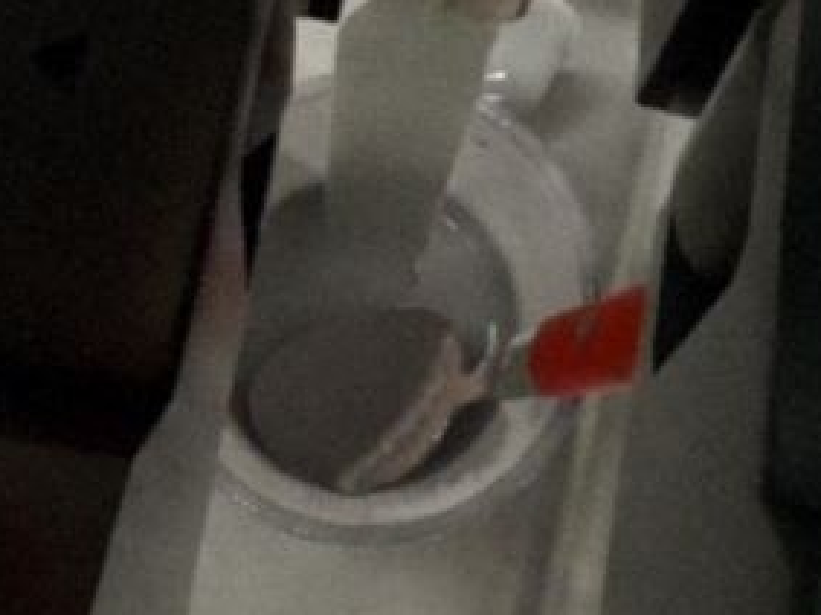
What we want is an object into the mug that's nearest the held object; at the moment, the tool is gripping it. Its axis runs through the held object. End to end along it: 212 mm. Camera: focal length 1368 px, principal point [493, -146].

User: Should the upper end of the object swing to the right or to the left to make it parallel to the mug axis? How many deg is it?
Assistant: 2.0° left
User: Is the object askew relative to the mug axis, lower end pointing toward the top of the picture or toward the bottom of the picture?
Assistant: down
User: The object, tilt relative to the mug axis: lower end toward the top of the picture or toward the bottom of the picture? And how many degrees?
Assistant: 9.5° down
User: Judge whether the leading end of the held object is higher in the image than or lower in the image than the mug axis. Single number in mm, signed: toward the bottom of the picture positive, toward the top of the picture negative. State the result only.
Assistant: -0.5
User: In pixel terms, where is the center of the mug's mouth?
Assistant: [375, 292]
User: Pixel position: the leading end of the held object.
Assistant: [381, 282]
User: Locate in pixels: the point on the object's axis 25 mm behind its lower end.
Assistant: [392, 237]
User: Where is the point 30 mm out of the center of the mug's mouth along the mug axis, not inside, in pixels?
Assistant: [380, 274]
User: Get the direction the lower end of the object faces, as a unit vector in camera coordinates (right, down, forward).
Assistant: [-0.14, 0.53, 0.83]
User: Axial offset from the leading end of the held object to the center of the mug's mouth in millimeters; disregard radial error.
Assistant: Can't tell exactly from nearly end-on: probably 0 to 19 mm. A side view would settle it.
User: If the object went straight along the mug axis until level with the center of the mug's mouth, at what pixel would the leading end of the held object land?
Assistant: [379, 289]
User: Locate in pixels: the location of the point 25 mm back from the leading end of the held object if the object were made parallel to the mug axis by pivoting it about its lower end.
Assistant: [386, 265]
